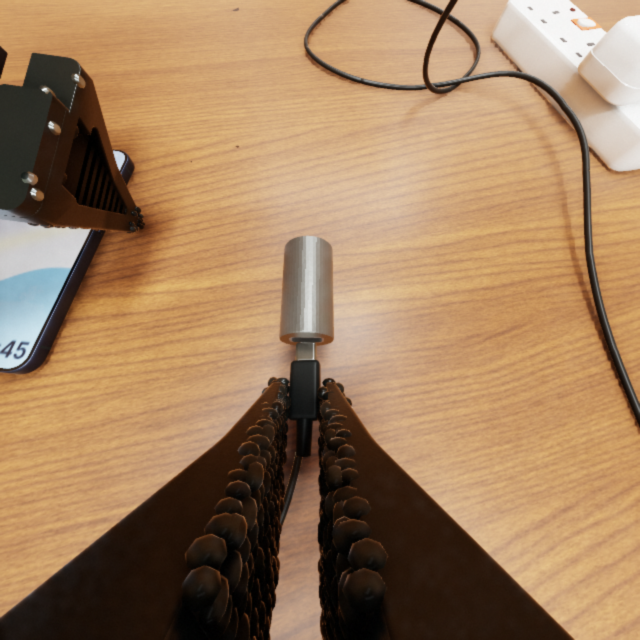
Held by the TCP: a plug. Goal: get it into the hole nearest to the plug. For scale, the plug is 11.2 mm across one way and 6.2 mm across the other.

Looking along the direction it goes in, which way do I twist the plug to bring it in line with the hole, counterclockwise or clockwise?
Twist it 9° clockwise.

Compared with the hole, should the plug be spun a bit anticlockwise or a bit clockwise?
clockwise

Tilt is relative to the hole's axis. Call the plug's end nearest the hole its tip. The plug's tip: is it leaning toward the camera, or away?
away

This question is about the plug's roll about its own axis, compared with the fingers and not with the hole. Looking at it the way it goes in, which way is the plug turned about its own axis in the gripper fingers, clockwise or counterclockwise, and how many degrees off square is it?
10° counterclockwise

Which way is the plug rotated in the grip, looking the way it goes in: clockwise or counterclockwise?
counterclockwise
